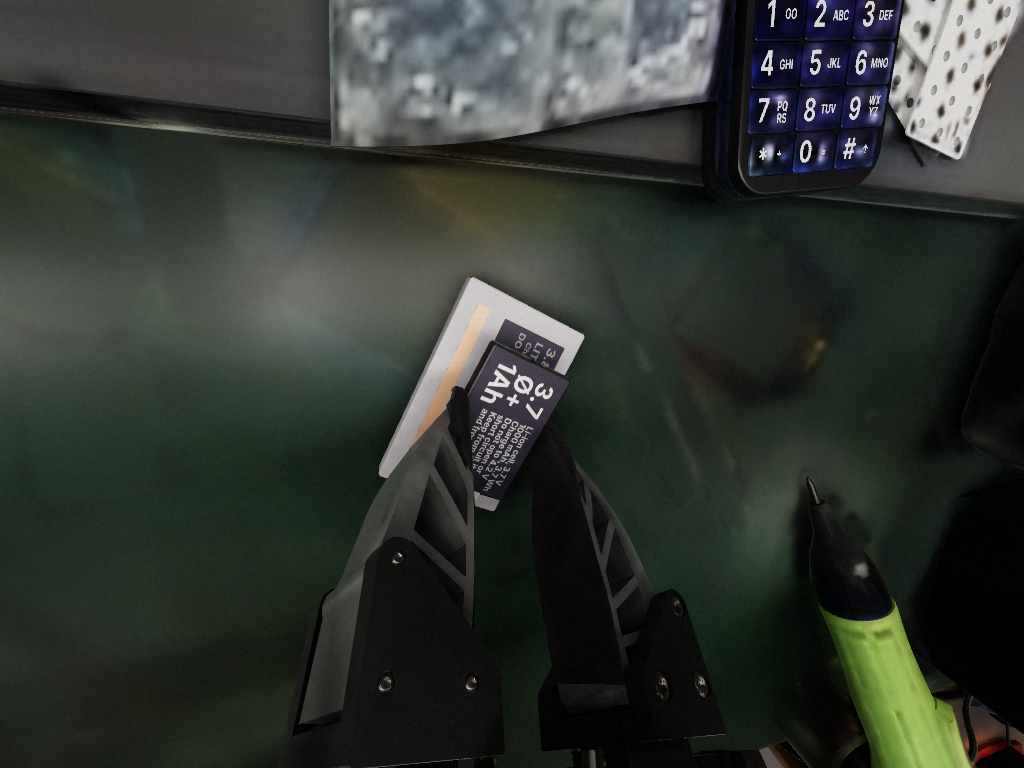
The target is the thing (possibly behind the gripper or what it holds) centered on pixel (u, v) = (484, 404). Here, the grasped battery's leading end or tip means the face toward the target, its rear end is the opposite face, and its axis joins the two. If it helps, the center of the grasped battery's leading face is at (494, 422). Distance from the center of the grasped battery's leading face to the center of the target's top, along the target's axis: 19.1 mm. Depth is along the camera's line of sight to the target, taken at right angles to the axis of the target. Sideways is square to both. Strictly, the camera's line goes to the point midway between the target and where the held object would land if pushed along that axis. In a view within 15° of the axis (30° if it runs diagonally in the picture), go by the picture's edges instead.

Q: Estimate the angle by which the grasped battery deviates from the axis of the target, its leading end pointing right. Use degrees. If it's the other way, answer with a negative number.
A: -1
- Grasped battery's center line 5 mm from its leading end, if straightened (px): (497, 427)

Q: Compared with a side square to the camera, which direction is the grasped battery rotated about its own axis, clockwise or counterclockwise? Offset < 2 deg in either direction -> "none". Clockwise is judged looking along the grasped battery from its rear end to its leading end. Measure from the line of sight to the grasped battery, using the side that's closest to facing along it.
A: Counterclockwise

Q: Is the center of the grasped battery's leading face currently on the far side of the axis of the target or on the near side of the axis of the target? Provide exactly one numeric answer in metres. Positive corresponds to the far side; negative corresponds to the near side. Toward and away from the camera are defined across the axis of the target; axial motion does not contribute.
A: 0.0002

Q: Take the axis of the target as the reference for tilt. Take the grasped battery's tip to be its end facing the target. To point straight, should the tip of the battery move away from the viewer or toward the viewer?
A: away

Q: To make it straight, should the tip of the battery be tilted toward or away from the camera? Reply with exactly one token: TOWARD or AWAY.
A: AWAY
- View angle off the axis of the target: 22 deg
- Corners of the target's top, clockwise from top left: (471, 274), (587, 335), (494, 513), (376, 476)
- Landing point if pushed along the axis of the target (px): (484, 405)
